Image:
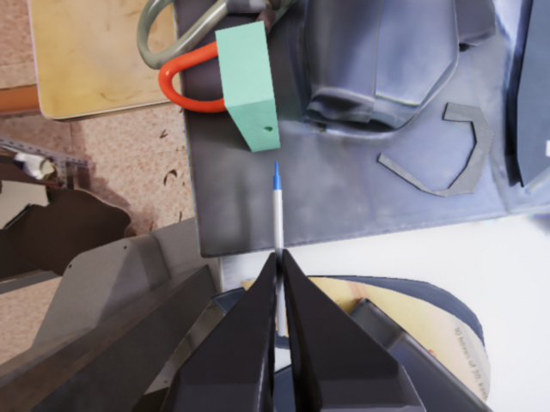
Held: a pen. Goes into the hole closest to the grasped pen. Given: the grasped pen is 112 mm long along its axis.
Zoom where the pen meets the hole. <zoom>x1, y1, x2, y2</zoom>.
<zoom>190, 100, 320, 230</zoom>
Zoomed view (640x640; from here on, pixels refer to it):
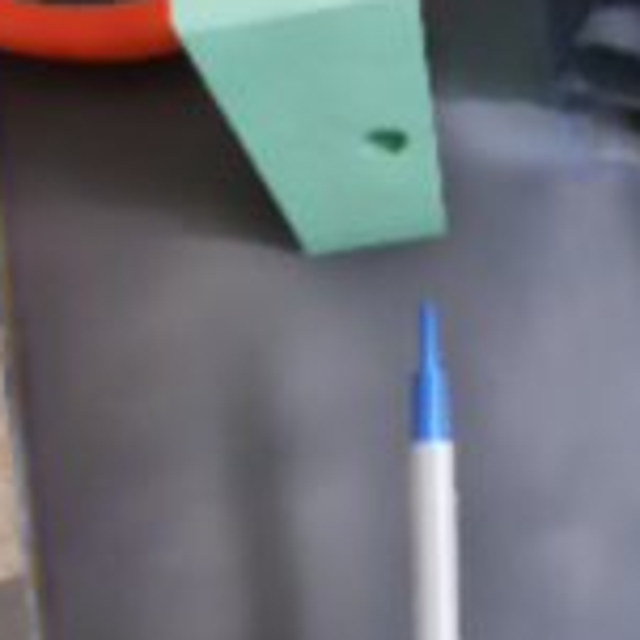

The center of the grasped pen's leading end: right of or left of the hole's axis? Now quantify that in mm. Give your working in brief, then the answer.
Leading end at (426, 302), hole at (380, 143)
Gap along the axis ≈ 21.5 mm
Pushed straight in, it lands at (403, 139)
Its miss has a component of 23.4 px right
Scale that way ≈ 7.74 px/mm
Offset = 23.4 / 7.74 = 3.0 mm
=> right, 3.0 mm

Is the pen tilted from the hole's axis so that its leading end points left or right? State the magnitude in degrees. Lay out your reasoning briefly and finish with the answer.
Leading end at (426, 302)
30 mm back along its center line: (433, 536)
If it were straight, that would be at (458, 534)
The difference has a component of 25.1 px left
At about 7.8 px/mm, that's 25.1 / 7.8 = 3.2 mm
Its tail end leans asin(3.2 / 30) = 6° that way, so its leading end points right
=> right, 6°

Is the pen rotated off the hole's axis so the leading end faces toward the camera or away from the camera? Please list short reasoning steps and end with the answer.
If it were straight, the pen would be seen about 74° from end-on
It's seen about 78° from end-on
Its tail end leans 78 - 74 = 4° away from the camera, so its leading end points toward the camera
=> toward

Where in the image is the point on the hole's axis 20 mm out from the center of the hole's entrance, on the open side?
(401, 295)

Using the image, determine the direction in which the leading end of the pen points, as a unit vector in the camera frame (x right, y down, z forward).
[-0.03, -1.00, -0.04]

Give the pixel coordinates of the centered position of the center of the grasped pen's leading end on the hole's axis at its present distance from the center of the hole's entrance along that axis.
(403, 306)

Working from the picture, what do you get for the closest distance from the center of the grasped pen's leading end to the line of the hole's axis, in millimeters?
3.0 mm
